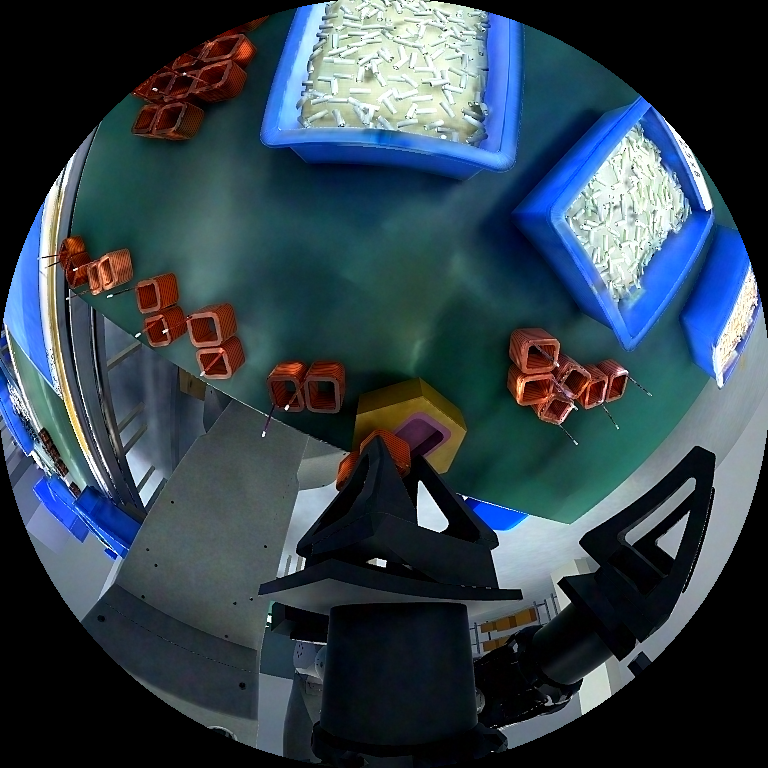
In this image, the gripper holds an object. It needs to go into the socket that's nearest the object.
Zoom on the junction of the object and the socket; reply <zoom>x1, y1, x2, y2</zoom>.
<zoom>300, 350, 550, 600</zoom>
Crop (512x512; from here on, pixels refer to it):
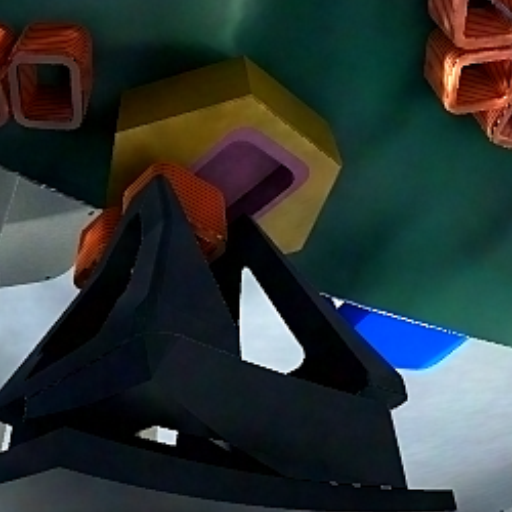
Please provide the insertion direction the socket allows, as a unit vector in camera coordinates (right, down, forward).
[0.01, -0.51, 0.86]
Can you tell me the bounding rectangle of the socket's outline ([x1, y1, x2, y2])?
[139, 133, 301, 253]
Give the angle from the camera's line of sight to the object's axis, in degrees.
47
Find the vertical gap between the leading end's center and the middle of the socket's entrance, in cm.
0.8
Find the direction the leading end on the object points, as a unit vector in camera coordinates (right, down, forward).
[0.00, -0.52, 0.86]
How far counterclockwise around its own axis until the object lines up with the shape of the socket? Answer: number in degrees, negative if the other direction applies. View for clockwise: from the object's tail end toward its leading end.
-1
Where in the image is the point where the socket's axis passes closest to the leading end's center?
[219, 215]
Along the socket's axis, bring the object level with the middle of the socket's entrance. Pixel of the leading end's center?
[150, 203]
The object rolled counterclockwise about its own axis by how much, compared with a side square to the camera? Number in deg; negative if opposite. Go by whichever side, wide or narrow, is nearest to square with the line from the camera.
-36
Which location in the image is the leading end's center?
[149, 218]
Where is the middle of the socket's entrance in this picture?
[218, 200]
